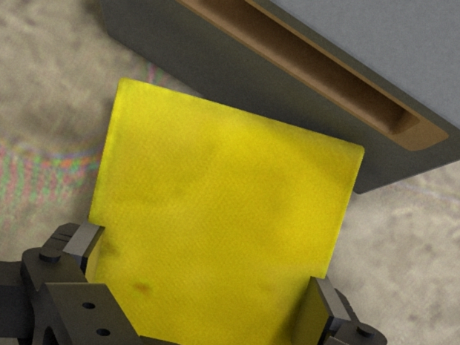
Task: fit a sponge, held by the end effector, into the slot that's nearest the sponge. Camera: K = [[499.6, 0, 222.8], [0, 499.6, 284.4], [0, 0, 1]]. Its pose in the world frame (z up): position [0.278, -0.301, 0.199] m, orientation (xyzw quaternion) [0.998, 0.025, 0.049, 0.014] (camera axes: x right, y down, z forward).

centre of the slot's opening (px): (287, 50)
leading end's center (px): (246, 113)
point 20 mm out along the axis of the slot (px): (248, 116)
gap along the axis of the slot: 1.25 cm
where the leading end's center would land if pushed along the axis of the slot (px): (266, 77)
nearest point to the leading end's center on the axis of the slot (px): (263, 91)

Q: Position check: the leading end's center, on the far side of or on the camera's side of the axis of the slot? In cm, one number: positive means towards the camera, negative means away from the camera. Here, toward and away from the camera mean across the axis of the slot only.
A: -2.10

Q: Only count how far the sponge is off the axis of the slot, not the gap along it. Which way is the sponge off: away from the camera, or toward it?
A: away

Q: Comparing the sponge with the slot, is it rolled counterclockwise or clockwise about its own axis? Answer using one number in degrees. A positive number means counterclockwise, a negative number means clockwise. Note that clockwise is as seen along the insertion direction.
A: -4

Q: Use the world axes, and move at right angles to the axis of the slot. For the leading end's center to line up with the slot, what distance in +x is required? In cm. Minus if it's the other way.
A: 0.16

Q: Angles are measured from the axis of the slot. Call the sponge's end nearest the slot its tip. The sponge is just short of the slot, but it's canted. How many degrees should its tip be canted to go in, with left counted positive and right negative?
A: -16°

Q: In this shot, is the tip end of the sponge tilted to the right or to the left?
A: It's tilted to the left.

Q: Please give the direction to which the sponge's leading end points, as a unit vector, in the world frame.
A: [0.19, 0.95, 0.24]

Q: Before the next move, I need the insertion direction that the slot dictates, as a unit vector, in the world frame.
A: [0.46, 0.89, 0.00]

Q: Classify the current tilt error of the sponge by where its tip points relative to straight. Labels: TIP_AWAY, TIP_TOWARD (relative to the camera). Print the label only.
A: TIP_TOWARD

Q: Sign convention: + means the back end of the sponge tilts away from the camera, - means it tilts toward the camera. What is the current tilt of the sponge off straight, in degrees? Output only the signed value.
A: +14

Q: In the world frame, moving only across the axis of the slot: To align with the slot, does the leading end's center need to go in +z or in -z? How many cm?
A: +z, 2.10 cm
